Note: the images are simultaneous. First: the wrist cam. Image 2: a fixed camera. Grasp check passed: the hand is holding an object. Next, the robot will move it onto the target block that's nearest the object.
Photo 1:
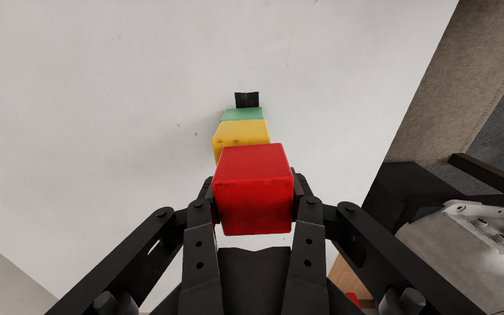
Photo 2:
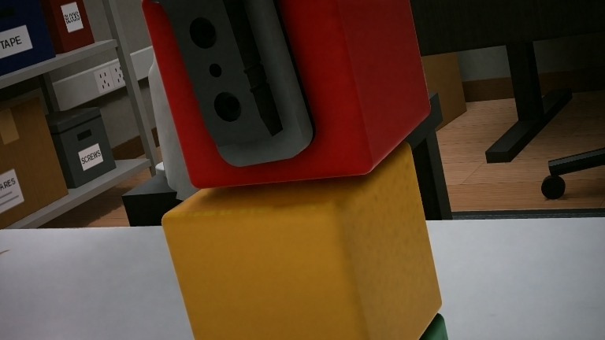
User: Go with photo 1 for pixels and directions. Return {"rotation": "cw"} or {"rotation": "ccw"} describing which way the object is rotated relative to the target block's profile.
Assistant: {"rotation": "ccw"}
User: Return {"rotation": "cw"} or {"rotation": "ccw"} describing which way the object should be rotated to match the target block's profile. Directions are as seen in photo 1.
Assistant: {"rotation": "cw"}
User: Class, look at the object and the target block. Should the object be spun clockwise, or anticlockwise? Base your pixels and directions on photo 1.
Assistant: clockwise
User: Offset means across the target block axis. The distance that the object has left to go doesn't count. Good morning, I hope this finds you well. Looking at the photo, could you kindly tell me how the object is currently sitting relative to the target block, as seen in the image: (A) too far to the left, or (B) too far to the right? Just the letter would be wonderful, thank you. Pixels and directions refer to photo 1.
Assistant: B
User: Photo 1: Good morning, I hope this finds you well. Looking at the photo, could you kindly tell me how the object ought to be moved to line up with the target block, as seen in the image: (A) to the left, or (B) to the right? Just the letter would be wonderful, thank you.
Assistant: A
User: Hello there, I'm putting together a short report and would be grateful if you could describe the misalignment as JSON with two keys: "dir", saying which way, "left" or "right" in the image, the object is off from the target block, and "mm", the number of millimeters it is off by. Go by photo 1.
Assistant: {"dir": "right", "mm": 10}
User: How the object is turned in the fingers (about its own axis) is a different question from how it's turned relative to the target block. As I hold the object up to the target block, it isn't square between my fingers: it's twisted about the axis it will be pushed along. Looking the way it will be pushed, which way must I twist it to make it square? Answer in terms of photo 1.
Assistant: Clockwise
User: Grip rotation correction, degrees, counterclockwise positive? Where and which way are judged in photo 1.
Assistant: -2°
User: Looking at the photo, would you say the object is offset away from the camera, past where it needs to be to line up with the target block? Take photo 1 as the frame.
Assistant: Yes
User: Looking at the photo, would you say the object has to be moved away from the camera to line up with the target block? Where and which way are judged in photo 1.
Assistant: No
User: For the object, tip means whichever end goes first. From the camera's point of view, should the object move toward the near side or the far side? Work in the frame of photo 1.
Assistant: Toward the near side.
